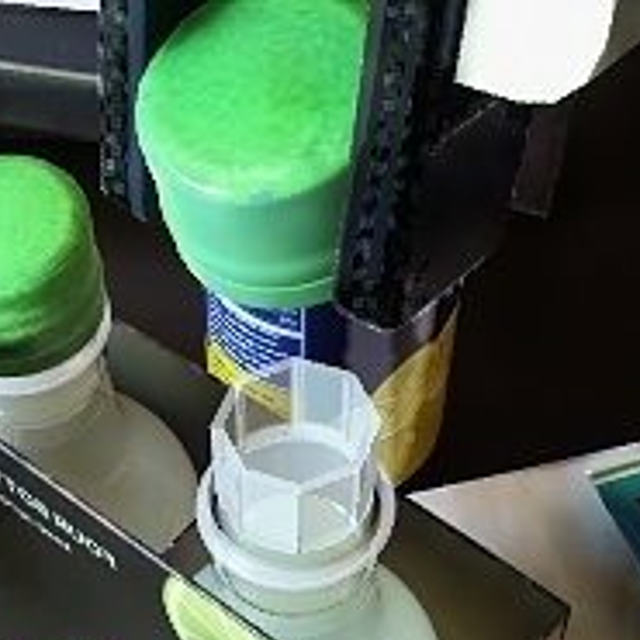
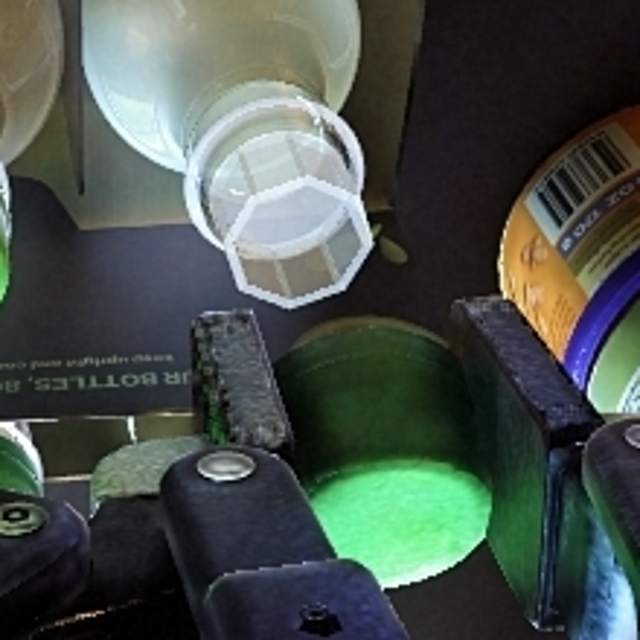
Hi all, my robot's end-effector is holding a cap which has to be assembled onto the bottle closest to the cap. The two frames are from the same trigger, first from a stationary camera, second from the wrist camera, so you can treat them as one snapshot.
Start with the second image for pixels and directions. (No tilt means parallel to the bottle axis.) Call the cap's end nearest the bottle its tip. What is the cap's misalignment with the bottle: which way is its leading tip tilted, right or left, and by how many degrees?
Right, 7.0 degrees

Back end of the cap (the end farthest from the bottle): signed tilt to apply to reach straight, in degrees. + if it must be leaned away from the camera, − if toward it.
-11.2°

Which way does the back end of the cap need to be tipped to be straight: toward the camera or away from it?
The back end needs to be tipped toward the camera.

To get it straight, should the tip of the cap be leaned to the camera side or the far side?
Lean it 11.2° to the far side.
